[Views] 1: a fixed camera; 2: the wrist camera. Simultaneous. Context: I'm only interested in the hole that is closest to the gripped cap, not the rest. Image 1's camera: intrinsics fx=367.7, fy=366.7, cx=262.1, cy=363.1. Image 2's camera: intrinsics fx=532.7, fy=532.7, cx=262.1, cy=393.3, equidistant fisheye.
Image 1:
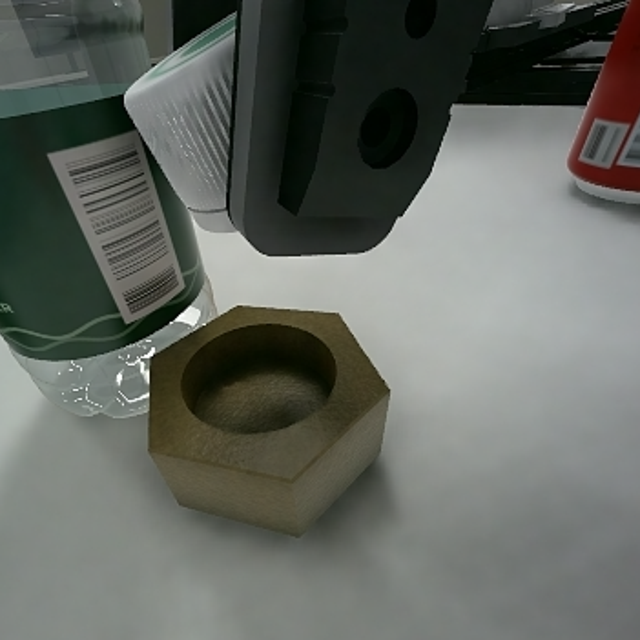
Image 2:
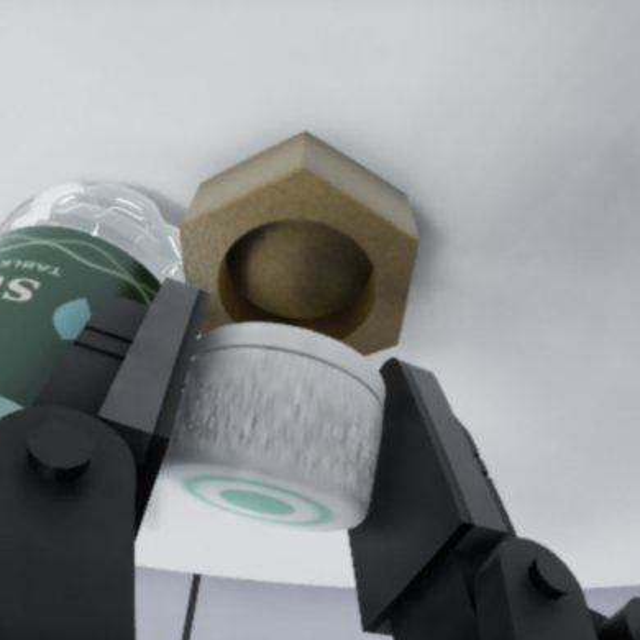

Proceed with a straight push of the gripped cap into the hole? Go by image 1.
Not yet. Swing the gripped cap's tail end 17 degrees to the right and 5 degrees further from the camera, pivoting on its leading end. Shift the gripped cap 8.1 mm to the left and 6.3 mm nearer to the camera. Then slide it straight in.

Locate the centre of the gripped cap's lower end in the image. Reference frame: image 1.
[273, 176]

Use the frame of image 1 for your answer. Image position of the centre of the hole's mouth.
[257, 370]

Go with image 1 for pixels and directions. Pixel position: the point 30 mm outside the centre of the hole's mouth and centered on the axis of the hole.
[234, 243]

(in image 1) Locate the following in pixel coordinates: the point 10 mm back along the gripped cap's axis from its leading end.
[247, 112]

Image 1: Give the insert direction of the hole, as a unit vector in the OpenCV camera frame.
[0.12, 0.73, 0.67]

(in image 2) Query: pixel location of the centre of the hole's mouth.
[296, 289]

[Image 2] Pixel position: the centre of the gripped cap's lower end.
[286, 379]

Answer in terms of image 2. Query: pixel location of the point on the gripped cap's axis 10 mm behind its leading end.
[272, 439]

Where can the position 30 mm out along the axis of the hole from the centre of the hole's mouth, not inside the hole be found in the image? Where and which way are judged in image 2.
[287, 390]

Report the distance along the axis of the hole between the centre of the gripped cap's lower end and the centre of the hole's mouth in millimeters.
37.6 mm

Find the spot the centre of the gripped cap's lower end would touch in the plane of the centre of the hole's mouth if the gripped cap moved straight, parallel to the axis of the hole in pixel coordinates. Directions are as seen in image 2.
[298, 249]

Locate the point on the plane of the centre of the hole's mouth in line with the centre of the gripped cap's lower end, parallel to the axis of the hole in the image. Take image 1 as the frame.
[290, 347]

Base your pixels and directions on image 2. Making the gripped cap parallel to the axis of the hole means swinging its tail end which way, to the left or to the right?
right

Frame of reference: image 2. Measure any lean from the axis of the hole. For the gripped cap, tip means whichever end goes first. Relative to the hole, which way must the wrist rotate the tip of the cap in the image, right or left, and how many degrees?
Left, 7 degrees
